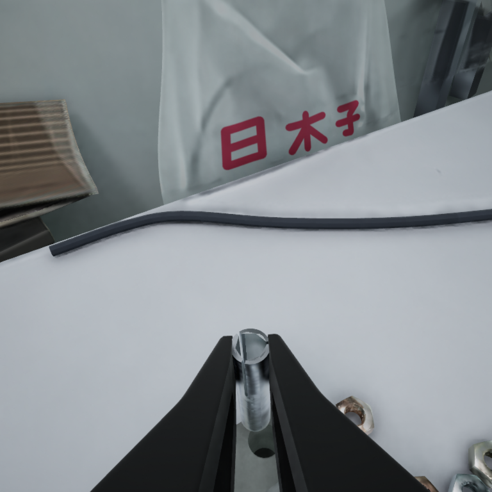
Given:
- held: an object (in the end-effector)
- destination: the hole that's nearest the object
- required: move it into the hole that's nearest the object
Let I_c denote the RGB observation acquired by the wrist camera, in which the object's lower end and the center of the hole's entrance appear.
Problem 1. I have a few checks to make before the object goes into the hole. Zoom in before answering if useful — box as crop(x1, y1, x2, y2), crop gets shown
crop(180, 340, 330, 490)
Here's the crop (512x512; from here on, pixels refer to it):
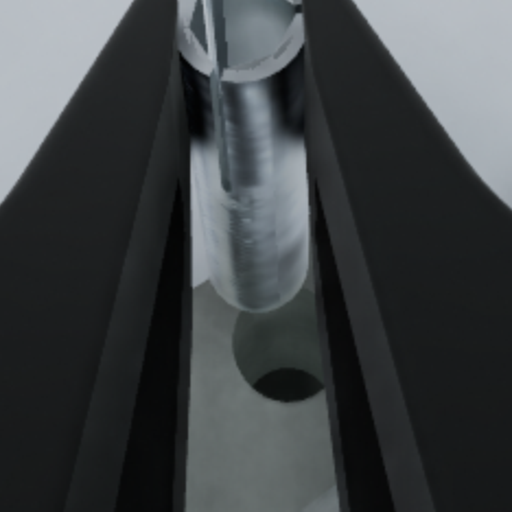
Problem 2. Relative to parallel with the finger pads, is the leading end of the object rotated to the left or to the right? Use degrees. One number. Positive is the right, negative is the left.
0
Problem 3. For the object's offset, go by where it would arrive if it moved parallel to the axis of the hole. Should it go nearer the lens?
Yes
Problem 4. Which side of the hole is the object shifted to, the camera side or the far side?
The far side, 3.4 mm.
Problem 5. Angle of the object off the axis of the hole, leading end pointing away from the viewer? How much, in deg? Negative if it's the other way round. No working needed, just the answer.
0
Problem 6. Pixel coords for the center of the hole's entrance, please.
(287, 341)
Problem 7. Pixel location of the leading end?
(257, 258)
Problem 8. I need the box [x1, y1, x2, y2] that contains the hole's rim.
[232, 284, 342, 402]
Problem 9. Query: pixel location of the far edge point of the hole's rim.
(284, 284)
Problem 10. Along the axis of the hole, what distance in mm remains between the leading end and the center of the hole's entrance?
14.3 mm
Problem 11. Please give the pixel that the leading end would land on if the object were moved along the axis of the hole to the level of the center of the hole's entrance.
(260, 309)
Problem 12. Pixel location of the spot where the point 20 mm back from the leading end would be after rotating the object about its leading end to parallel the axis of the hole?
(252, 172)
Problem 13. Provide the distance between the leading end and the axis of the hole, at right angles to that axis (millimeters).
4.4
